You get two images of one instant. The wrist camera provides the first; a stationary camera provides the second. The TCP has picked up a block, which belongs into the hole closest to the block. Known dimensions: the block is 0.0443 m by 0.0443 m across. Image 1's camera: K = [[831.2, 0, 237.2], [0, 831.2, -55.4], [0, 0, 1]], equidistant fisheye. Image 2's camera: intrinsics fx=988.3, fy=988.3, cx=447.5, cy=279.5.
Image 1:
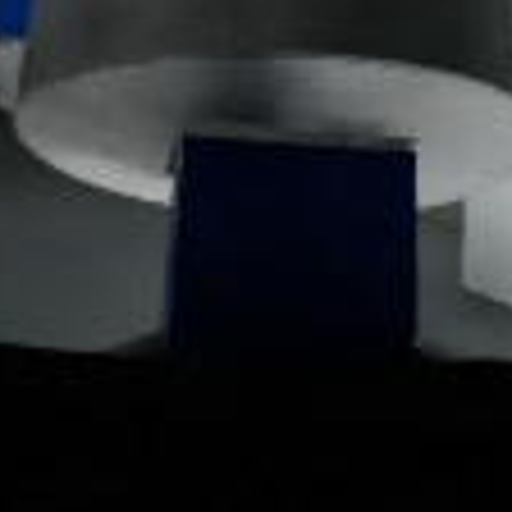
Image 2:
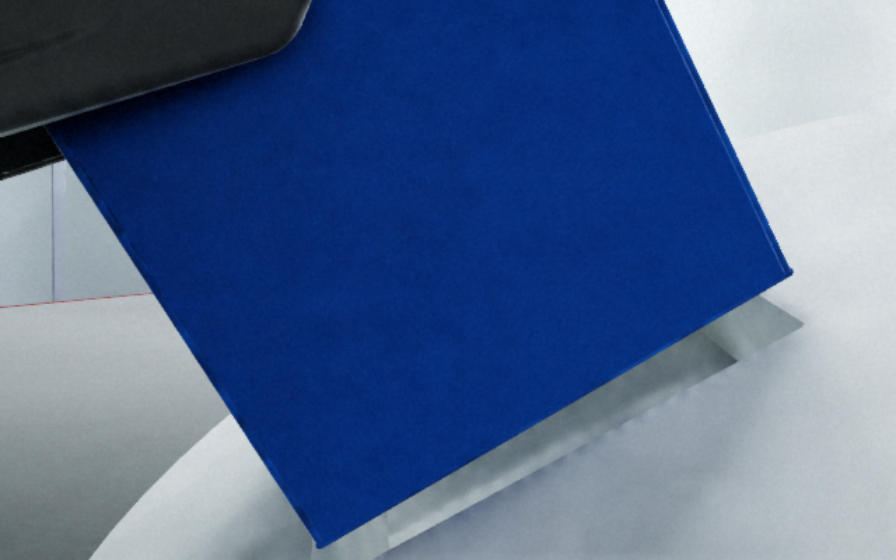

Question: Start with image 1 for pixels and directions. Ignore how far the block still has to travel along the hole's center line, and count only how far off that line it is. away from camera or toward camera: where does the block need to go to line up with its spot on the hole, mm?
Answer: toward camera, 0.9 mm
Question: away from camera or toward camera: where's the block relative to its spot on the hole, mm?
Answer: away from camera, 0.9 mm
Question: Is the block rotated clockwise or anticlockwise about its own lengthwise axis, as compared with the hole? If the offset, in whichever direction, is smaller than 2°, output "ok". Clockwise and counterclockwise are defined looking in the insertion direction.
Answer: anticlockwise
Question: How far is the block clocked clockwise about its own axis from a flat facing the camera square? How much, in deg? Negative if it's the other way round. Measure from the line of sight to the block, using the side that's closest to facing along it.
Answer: 10
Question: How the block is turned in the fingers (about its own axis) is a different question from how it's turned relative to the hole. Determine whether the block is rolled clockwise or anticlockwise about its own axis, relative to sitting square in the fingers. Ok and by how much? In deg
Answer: clockwise, 10°
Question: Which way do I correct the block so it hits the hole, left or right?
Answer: left
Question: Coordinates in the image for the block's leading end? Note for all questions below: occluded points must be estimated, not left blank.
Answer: (282, 174)
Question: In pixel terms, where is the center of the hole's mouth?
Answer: (279, 161)
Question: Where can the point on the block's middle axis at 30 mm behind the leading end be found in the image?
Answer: (277, 315)
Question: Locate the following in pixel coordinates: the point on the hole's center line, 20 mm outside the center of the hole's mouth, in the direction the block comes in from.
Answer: (275, 254)
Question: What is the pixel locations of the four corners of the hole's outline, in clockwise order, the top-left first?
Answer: (187, 114), (420, 139), (348, 194), (161, 175)
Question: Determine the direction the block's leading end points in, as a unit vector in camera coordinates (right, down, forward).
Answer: [0.05, -0.85, 0.52]
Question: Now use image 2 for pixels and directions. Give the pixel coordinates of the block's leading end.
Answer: (505, 343)
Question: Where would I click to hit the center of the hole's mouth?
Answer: (512, 370)
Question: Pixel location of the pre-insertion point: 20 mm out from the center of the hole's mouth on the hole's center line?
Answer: (417, 199)
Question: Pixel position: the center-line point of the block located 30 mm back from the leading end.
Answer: (357, 78)
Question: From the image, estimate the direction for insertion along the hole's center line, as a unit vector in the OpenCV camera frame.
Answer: [0.47, 0.85, 0.24]
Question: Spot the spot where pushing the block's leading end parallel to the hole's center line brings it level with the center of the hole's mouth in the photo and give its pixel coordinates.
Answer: (516, 364)
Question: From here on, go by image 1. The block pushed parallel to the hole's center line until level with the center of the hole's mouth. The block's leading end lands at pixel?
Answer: (282, 162)
